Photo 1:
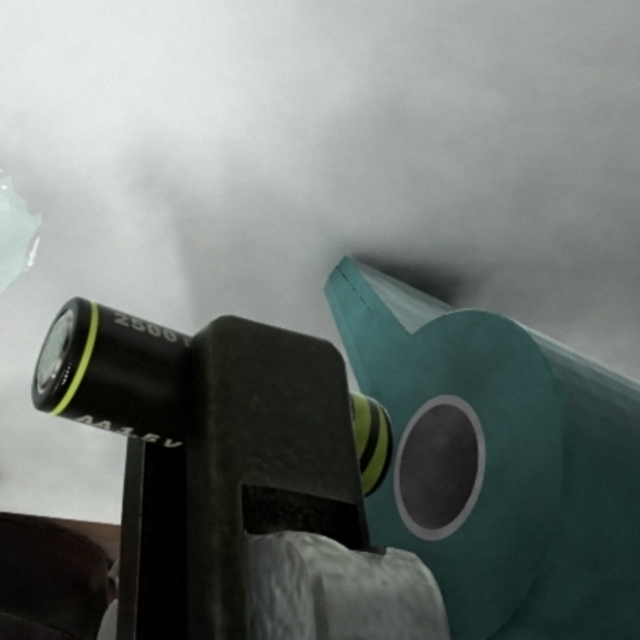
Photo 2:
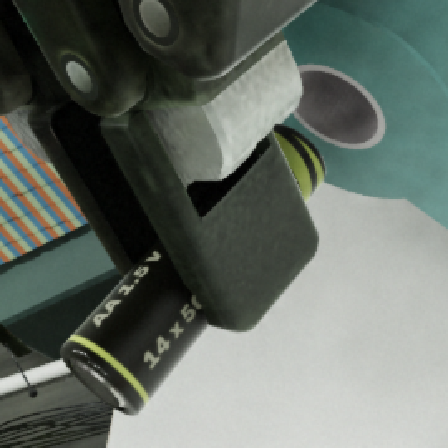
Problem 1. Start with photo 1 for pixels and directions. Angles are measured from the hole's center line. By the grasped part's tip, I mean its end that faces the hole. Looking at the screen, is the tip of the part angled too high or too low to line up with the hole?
Too high

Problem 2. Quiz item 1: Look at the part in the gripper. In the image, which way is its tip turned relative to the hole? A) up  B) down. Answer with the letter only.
A

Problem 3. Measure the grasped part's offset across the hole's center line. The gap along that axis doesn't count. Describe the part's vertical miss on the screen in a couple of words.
Too far down

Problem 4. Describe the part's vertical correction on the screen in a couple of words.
Move it up

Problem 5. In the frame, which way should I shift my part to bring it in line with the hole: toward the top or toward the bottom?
top

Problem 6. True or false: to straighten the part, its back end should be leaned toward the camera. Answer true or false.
false

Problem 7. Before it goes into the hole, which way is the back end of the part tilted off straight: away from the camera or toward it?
The back end is tilted 4.4° toward the camera.

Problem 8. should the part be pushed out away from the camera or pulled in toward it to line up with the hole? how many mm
pushed out away from the camera, 0.7 mm
